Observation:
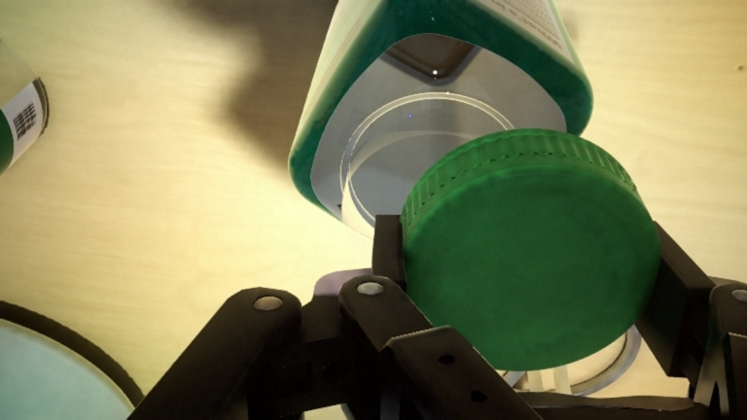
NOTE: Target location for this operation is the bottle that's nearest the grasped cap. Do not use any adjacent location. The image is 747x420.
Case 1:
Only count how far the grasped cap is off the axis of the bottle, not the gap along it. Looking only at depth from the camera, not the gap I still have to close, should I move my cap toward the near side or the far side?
Toward the far side.
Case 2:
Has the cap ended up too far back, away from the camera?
No
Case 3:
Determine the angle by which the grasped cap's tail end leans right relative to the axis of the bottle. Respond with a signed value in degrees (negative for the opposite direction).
2
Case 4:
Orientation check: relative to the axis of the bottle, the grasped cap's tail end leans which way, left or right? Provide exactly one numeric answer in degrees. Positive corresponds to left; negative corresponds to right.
-2
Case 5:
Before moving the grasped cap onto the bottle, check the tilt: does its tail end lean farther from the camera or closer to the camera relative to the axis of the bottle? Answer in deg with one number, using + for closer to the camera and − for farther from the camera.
4
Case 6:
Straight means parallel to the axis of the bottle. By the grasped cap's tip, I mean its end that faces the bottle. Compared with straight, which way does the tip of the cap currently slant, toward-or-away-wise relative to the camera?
Away from the camera
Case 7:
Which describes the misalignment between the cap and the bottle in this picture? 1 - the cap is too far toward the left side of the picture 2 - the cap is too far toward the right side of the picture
2
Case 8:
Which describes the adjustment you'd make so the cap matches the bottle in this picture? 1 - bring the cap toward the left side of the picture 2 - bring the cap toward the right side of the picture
1
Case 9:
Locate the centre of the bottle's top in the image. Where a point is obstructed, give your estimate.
[433, 181]
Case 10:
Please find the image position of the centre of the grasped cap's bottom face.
[517, 237]
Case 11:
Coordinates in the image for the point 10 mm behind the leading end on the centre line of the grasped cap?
[524, 261]
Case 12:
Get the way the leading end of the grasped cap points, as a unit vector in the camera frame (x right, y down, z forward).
[0.04, -0.53, 0.85]
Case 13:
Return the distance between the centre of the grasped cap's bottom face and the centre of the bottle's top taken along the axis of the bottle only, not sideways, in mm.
34.4
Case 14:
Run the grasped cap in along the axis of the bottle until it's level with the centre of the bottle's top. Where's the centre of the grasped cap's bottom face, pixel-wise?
[504, 162]
